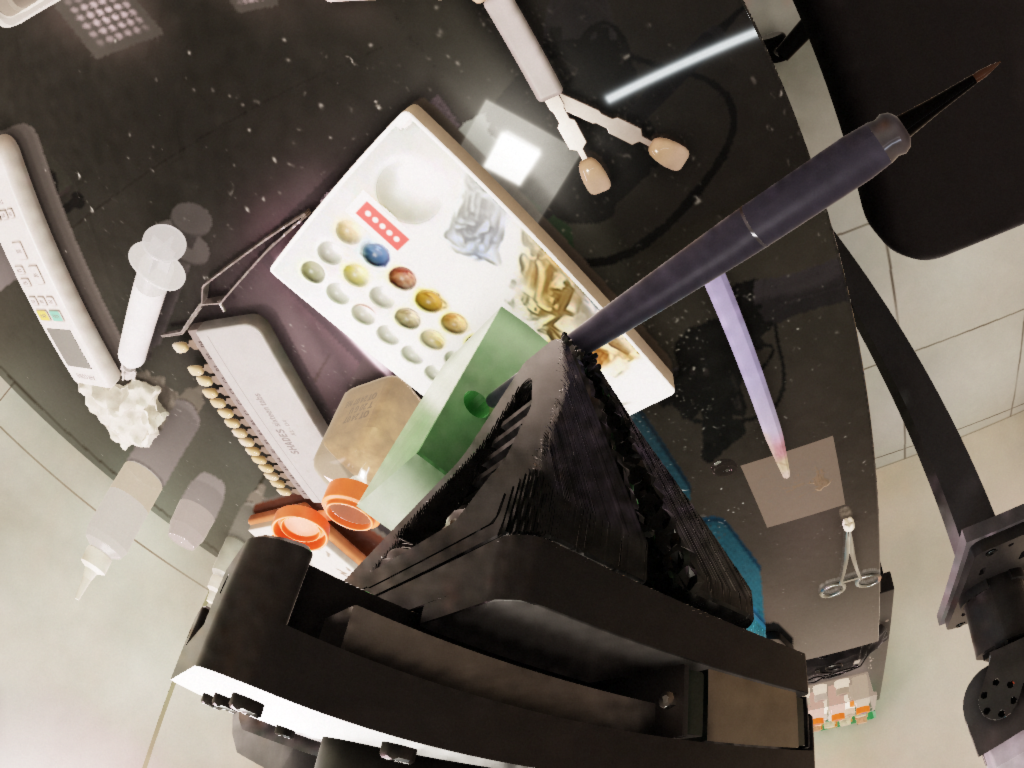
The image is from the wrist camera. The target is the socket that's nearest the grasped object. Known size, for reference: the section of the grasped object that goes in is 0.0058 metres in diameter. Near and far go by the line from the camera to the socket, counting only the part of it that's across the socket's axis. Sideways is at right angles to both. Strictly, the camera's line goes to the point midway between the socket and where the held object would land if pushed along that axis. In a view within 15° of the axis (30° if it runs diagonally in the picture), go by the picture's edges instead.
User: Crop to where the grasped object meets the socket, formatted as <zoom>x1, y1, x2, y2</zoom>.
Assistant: <zoom>450, 350, 550, 450</zoom>
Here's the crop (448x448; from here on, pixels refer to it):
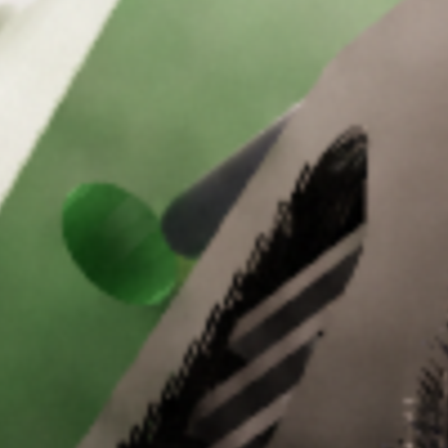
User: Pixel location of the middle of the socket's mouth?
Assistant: [120, 242]
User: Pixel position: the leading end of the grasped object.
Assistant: [180, 235]
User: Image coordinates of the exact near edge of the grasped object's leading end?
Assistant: [160, 251]
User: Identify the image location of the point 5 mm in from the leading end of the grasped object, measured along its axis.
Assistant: [221, 208]
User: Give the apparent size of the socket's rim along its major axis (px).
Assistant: 140
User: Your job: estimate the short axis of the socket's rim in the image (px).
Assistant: 93
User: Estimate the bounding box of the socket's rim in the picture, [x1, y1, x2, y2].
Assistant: [61, 182, 177, 304]
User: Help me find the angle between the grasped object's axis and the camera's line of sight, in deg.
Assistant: 41
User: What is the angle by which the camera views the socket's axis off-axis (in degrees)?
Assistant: 48
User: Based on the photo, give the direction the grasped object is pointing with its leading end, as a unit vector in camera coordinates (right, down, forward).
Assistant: [-0.58, 0.39, 0.72]
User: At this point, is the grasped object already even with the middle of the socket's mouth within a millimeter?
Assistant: Yes
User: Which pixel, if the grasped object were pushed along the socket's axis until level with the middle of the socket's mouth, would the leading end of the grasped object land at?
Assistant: [175, 239]
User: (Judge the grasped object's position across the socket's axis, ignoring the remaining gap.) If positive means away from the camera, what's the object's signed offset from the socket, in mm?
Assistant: +4.6 mm
